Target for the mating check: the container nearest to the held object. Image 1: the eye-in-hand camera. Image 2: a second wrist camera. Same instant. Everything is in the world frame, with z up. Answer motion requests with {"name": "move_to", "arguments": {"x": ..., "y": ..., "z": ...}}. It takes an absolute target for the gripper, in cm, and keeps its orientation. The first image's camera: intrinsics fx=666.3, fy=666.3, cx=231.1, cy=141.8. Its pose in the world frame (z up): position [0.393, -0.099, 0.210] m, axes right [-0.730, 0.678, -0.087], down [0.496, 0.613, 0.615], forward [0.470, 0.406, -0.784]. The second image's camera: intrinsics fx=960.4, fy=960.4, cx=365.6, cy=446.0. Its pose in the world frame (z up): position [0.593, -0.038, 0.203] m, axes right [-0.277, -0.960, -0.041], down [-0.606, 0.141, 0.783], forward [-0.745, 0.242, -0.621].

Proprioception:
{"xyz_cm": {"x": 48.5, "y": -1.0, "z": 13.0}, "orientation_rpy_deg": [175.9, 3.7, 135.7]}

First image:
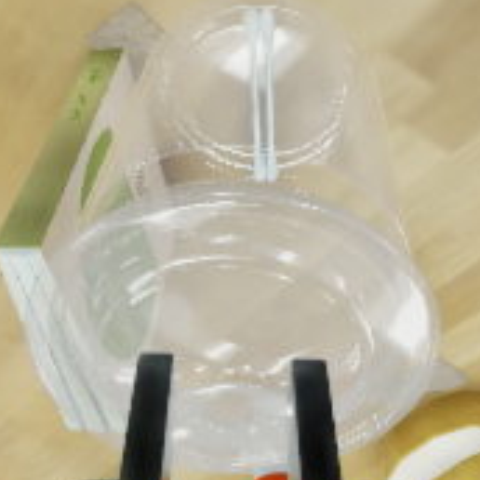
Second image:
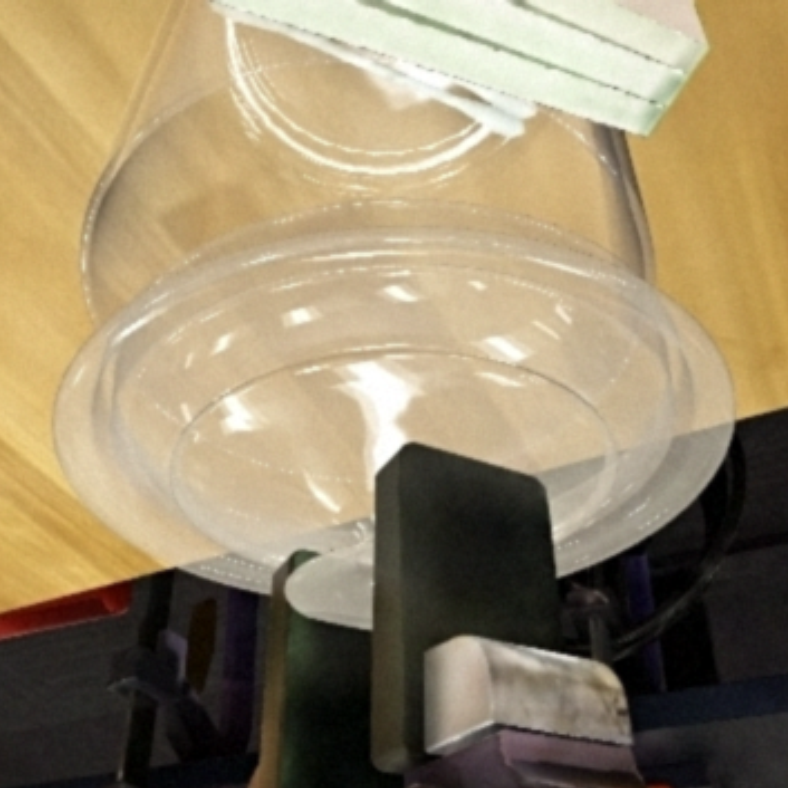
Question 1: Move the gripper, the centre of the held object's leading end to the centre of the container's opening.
{"name": "move_to", "arguments": {"x": 48.8, "y": -0.6, "z": 11.3}}
